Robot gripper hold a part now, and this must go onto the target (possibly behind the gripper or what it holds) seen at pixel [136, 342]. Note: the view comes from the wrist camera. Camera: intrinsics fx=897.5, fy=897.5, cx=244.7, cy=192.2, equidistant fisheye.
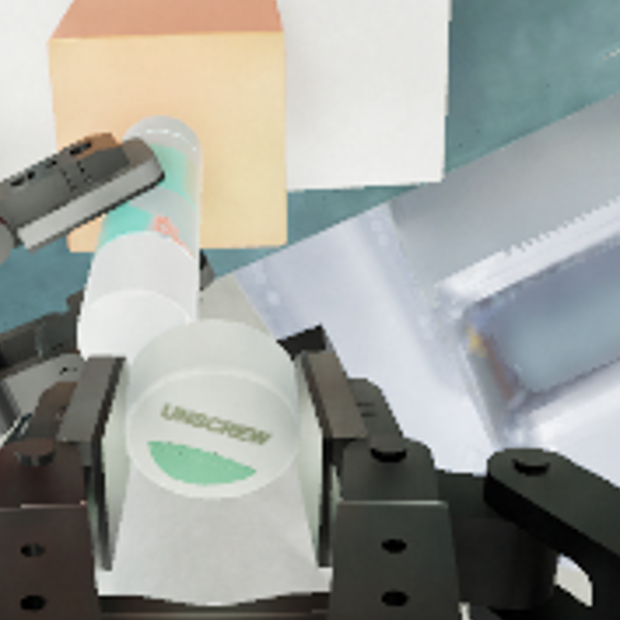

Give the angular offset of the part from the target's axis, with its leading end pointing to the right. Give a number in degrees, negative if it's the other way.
-1
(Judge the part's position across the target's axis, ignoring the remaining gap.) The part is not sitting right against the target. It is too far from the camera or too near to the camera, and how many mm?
Too near to the camera, by 3.7 mm.
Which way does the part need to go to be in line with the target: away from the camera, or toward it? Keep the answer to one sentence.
It needs to go away from the camera.
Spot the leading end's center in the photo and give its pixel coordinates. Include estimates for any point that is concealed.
(212, 388)
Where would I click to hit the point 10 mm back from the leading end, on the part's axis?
(212, 424)
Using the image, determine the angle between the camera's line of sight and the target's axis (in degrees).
36
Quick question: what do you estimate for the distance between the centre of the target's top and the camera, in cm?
18.3 cm
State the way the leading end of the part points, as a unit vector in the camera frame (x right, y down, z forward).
[-0.04, -0.45, 0.89]
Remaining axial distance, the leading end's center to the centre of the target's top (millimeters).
17.9 mm
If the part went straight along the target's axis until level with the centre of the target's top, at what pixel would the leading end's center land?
(212, 333)
